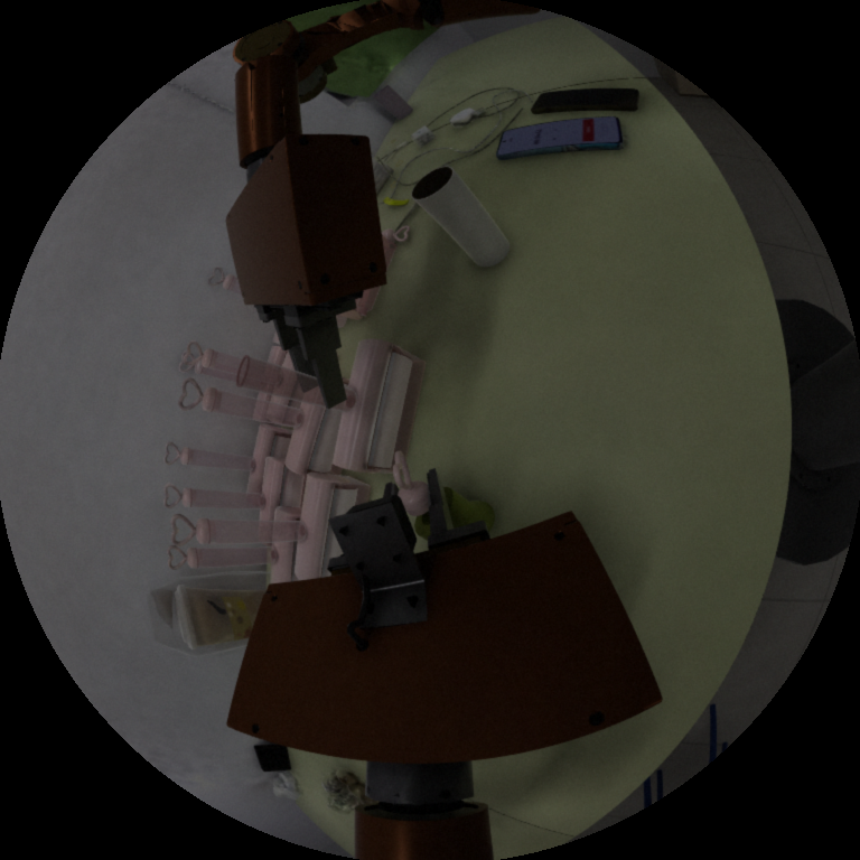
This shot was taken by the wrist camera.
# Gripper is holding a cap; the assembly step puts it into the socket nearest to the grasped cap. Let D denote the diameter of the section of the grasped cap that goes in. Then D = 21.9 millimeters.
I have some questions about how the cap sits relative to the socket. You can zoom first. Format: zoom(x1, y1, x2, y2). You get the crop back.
zoom(320, 420, 450, 550)
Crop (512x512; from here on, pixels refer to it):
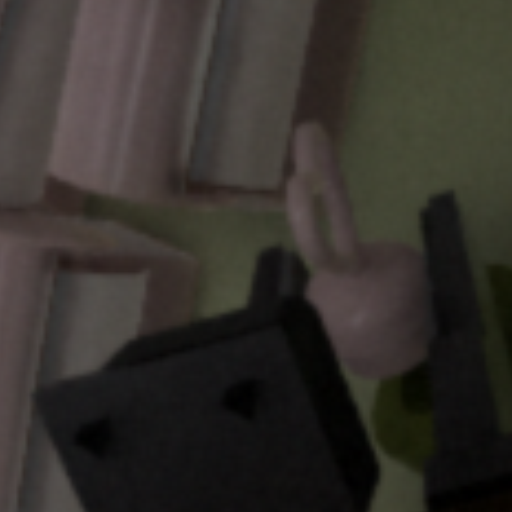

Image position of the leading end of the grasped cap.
(392, 339)

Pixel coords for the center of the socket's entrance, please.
(444, 357)

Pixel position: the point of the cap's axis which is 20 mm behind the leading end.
(346, 251)

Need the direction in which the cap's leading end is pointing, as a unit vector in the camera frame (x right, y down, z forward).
[0.35, 0.83, 0.43]

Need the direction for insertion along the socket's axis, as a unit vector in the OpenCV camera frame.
[0.74, 0.60, 0.30]

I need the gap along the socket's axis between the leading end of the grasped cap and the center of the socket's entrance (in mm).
11.3

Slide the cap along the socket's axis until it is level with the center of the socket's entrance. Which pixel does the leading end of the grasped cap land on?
(441, 372)

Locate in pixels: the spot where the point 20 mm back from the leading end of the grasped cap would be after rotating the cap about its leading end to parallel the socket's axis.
(299, 275)

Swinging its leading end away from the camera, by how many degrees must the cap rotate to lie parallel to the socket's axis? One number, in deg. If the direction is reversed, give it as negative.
-17

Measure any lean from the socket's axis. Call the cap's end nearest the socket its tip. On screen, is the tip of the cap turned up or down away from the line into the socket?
down

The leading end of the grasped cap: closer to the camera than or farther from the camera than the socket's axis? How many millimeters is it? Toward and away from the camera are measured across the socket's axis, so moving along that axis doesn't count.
2.2 mm closer
